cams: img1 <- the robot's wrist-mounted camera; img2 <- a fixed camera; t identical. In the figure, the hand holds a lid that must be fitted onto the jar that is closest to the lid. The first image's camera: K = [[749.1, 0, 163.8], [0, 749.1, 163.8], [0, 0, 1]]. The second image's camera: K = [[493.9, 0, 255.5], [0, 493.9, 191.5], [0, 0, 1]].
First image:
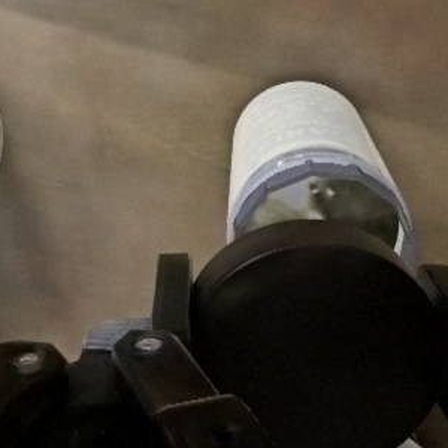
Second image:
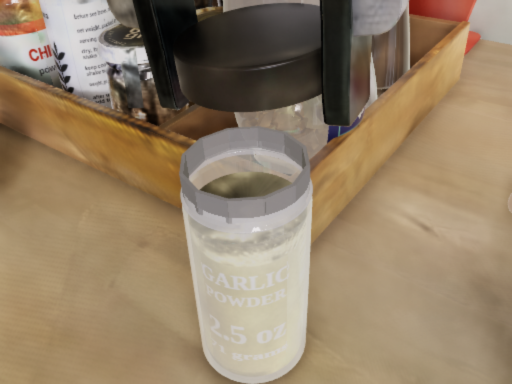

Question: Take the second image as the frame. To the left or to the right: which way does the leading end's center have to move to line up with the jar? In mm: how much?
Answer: Left, 8.0 mm
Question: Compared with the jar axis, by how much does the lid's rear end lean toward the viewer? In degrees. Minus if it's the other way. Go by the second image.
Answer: -1
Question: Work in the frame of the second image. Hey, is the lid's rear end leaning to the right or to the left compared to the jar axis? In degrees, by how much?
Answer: Left, 4°
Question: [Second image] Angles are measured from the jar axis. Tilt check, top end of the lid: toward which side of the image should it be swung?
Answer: Right
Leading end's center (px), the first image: [304, 332]
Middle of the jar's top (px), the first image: [323, 258]
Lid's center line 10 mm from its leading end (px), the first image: [312, 356]
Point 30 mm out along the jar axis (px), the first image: [339, 315]
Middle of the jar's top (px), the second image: [244, 159]
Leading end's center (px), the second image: [262, 72]
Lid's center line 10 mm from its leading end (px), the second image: [258, 41]
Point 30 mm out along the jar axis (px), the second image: [237, 80]
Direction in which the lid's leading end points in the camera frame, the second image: [0.13, 0.79, 0.60]
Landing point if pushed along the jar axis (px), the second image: [266, 158]
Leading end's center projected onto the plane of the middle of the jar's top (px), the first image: [292, 268]
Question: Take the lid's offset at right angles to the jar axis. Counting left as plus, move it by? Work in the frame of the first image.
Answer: -8.0 mm
